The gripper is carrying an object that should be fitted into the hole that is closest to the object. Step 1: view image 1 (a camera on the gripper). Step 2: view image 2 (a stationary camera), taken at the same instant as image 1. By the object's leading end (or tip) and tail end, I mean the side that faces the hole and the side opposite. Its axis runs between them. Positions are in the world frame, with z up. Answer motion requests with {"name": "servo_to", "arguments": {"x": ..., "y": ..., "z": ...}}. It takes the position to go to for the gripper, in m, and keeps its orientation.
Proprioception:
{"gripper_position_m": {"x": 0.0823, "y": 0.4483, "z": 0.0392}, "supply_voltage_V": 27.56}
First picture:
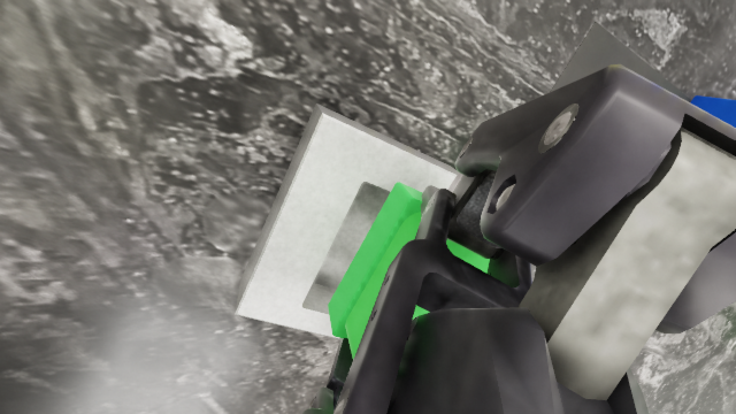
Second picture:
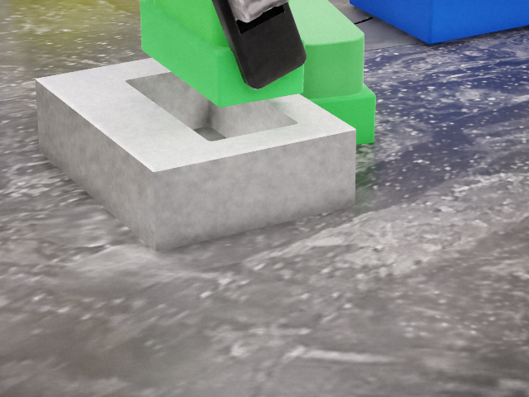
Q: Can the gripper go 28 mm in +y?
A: {"name": "servo_to", "arguments": {"x": 0.0823, "y": 0.4763, "z": 0.0392}}
